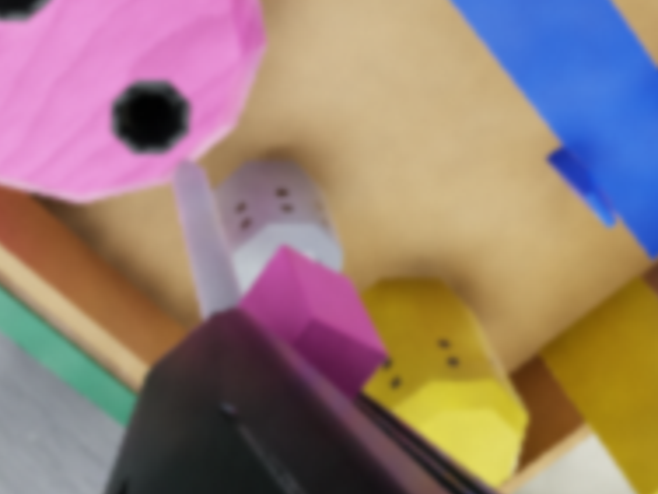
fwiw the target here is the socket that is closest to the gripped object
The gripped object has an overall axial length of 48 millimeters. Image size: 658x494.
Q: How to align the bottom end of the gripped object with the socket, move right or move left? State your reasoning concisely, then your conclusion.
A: Leading end at [185, 164], socket at [151, 117]
Gap along the axis ≈ 8.3 mm
Pushed straight in, it lands at [179, 135]
Its miss has a component of 25.9 px right
Scale that way ≈ 8.01 px/mm
Offset = 25.9 / 8.01 = 3.2 mm
=> Left

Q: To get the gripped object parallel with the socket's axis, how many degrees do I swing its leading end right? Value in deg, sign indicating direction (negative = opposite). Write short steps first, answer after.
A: Leading end at [185, 164]
30 mm back along its center line: [223, 308]
If it were straight, that would be at [213, 316]
The difference has a component of 10.8 px right
At about 11.35 px/mm, that's 10.8 / 11.35 = 1.0 mm
Its rear end leans asin(1.0 / 30) = 2° that way, so its leading end points left
=> 2

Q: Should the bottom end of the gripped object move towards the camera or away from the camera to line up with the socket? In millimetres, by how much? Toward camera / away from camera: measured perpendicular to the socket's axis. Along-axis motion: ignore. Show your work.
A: Leading end at [185, 164], socket at [151, 117]
Gap along the axis ≈ 8.3 mm
Pushed straight in, it lands at [179, 135]
Its miss has a component of 21.5 px away from the camera
Scale that way ≈ 7.26 px/mm
Offset = 21.5 / 7.26 = 3.0 mm
=> Towards, 3.0 mm

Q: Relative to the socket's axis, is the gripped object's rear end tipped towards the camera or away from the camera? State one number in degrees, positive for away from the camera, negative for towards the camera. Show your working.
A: If it were straight, the gripped object would be seen about 27° from end-on
It's seen about 26° from end-on
Its rear end leans 27 - 26 = 1° towards the camera, so its leading end points away from the camera
=> -1

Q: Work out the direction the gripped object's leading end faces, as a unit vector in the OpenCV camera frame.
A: [-0.19, -0.35, 0.92]

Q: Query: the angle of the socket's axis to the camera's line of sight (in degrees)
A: 24°
